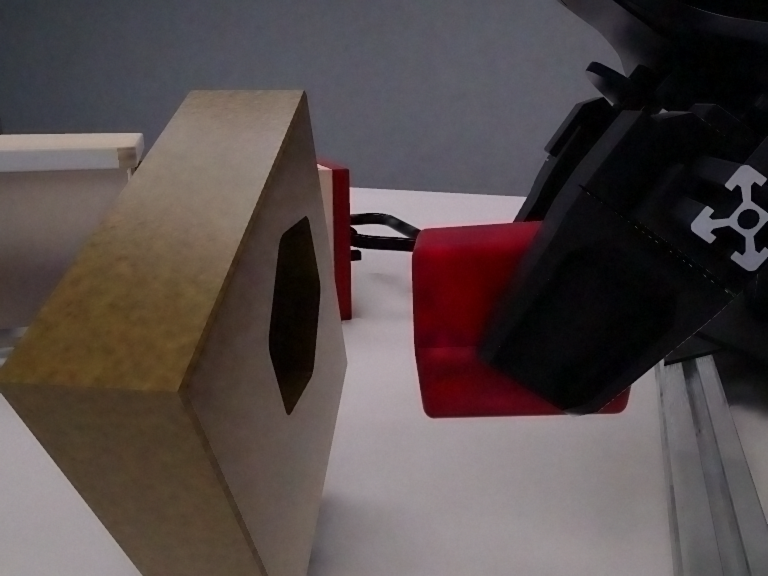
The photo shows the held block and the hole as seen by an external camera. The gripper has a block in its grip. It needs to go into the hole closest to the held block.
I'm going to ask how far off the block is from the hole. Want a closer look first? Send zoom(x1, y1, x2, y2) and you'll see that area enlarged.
zoom(190, 140, 540, 490)
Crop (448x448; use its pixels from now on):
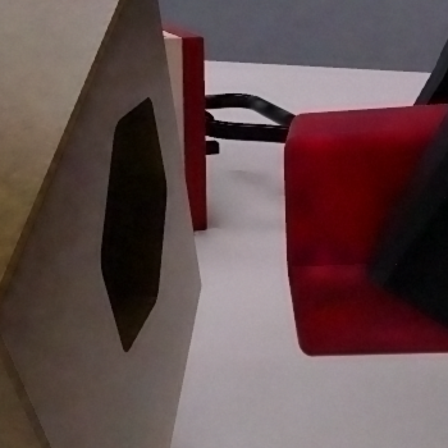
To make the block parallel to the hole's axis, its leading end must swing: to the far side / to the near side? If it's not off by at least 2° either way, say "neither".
neither
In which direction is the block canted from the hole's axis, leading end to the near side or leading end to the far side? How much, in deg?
1° to the far side
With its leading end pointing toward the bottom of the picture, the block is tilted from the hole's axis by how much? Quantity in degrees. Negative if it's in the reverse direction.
5
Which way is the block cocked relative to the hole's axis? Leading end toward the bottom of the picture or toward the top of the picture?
Down
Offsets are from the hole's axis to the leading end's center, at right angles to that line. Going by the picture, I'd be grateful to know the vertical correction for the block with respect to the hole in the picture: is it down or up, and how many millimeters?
Up, 0.8 mm
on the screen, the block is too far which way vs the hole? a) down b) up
a
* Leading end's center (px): (294, 232)
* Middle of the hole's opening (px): (138, 221)
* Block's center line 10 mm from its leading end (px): (352, 229)
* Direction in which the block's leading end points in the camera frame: [-0.99, 0.05, 0.13]
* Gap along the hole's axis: 28.1 mm
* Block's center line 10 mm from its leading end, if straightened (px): (352, 234)
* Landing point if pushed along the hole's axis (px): (138, 225)
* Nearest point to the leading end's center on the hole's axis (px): (295, 227)
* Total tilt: 5°
